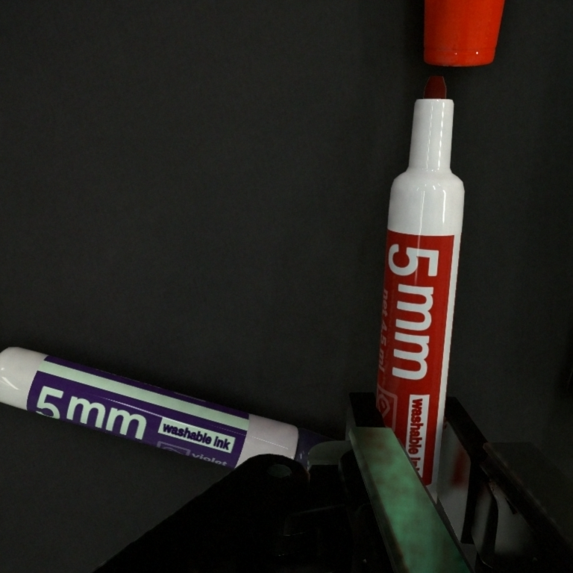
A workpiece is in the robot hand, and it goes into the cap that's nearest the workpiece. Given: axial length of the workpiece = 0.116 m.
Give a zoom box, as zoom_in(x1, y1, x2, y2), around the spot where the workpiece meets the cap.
zoom_in(340, 10, 530, 200)
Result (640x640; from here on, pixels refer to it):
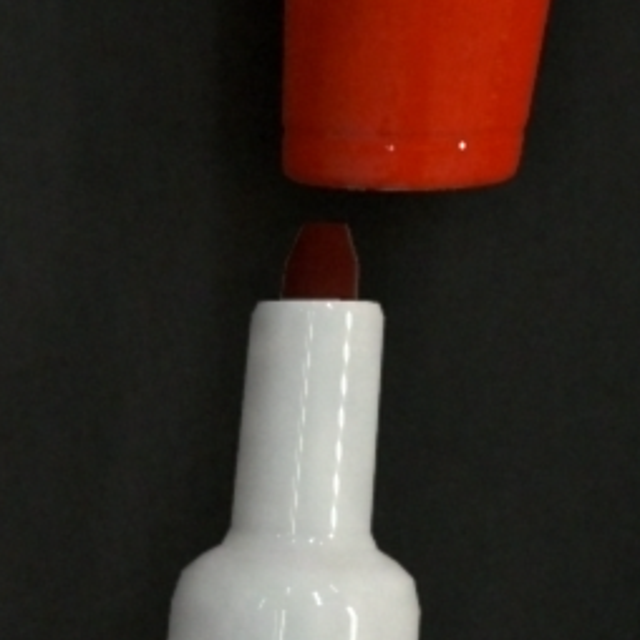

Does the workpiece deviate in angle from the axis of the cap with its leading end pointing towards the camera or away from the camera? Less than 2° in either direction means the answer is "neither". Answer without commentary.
away

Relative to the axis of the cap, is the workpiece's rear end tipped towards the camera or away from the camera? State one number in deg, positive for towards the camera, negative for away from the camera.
+13

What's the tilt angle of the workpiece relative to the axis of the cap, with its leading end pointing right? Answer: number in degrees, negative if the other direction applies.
-1

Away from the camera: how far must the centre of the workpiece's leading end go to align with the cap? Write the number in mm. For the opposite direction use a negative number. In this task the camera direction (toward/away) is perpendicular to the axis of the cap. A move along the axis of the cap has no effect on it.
+6.0

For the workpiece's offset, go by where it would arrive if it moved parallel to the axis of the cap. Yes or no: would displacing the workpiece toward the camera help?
No

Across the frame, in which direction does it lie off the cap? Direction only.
left

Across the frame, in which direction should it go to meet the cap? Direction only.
right

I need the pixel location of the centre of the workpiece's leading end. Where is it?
[324, 224]

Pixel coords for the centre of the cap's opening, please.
[397, 176]

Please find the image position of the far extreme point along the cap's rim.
[397, 165]

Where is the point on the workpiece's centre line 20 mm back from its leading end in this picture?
[300, 526]

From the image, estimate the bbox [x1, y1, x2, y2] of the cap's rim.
[297, 165, 500, 189]

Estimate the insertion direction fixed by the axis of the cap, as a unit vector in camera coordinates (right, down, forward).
[-0.03, -0.89, -0.45]

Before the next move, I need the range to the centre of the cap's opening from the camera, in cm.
15.3 cm

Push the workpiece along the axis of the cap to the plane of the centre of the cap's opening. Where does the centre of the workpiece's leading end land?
[327, 187]

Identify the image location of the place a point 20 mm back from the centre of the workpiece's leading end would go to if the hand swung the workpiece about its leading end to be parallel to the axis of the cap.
[299, 516]
